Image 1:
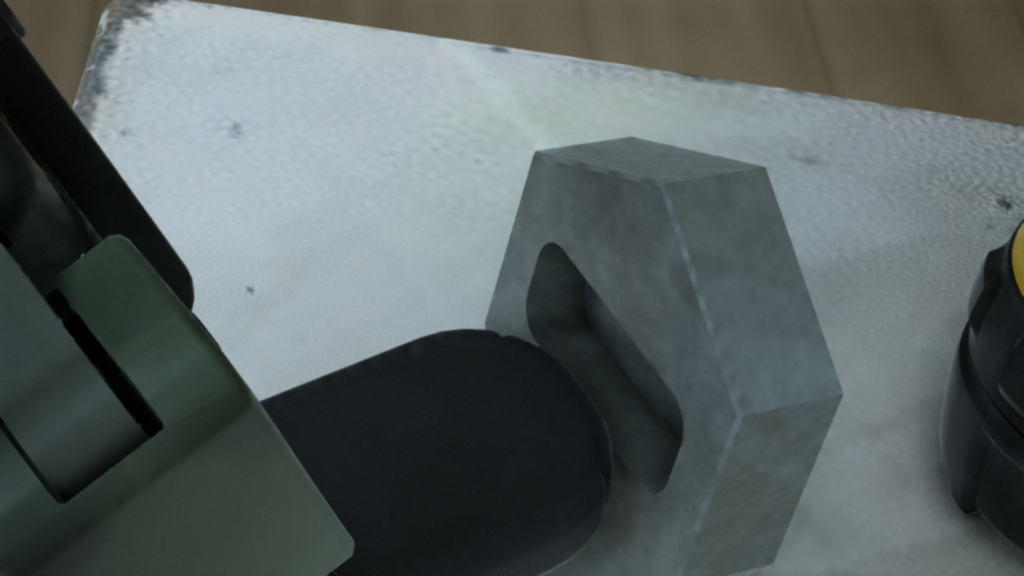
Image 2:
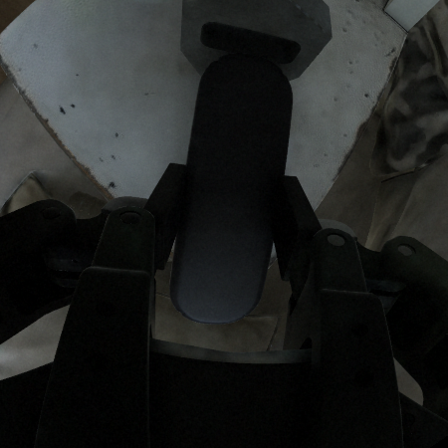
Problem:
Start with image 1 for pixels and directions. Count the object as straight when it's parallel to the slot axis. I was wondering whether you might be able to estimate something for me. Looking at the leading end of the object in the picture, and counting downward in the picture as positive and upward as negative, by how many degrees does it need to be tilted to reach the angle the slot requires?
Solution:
+10°
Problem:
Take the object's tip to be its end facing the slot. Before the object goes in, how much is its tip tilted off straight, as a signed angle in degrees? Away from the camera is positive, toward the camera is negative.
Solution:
-8°
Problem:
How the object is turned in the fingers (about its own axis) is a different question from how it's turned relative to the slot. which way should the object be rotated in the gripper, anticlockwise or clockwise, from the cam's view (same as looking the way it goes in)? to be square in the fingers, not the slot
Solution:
anticlockwise
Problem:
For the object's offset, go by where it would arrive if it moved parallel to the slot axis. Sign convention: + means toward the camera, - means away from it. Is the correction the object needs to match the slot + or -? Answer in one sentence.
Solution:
The correction is +.
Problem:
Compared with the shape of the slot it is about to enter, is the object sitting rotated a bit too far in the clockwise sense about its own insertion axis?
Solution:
Yes
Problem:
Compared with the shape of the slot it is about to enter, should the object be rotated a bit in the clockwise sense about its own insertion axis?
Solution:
No
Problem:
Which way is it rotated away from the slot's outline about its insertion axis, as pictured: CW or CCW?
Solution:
CW
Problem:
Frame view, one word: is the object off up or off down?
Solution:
down
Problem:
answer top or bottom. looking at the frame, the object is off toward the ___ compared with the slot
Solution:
bottom
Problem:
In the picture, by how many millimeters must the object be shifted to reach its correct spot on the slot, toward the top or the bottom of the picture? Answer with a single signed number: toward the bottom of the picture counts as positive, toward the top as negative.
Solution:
-5 mm
